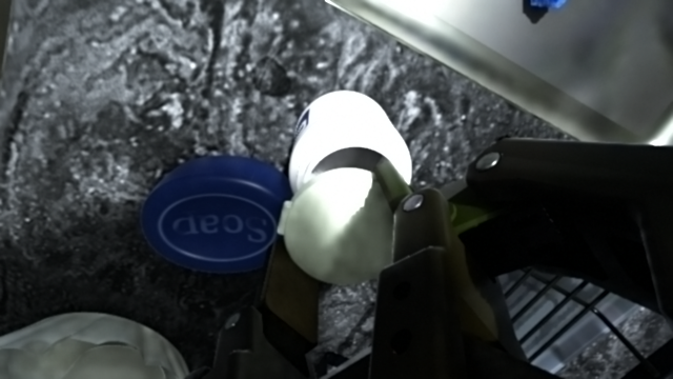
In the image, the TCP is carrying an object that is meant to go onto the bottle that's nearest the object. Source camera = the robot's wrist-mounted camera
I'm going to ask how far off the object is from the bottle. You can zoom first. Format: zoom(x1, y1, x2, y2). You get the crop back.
zoom(220, 60, 500, 340)
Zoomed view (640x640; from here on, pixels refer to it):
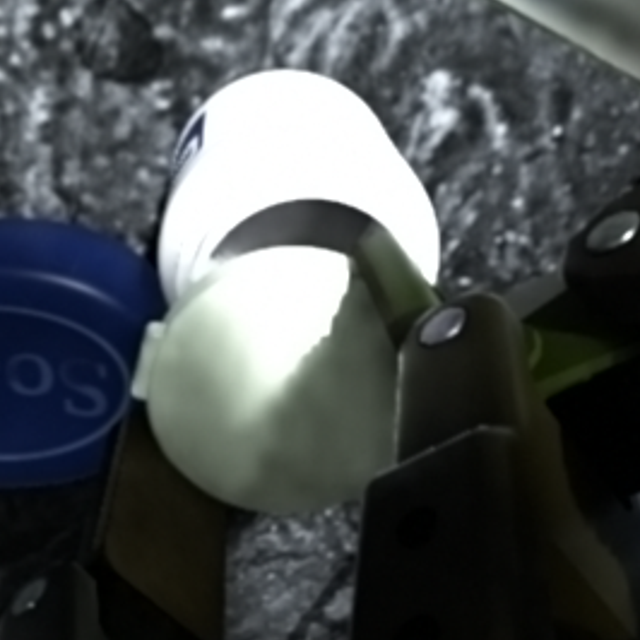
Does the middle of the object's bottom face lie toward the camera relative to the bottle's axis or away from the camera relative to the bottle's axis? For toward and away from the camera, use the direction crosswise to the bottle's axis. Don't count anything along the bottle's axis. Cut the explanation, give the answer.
away
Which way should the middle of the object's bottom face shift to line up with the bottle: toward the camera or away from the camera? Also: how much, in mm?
10.1 mm toward
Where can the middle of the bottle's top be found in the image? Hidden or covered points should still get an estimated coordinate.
(306,300)
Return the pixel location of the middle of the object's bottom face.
(288,374)
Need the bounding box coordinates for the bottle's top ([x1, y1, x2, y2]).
[188, 186, 425, 401]
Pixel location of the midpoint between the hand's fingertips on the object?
(286,371)
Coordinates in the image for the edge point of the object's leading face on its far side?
(308,484)
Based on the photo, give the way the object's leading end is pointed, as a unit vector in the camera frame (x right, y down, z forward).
[-0.05, -0.42, 0.90]
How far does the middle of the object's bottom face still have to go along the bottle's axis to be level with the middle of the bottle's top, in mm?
4.0 mm
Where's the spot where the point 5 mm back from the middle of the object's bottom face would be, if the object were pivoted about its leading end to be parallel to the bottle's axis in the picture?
(290,390)
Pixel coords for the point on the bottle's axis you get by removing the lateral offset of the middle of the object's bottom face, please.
(309,312)
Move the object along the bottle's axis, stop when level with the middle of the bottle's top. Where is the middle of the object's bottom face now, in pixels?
(286,361)
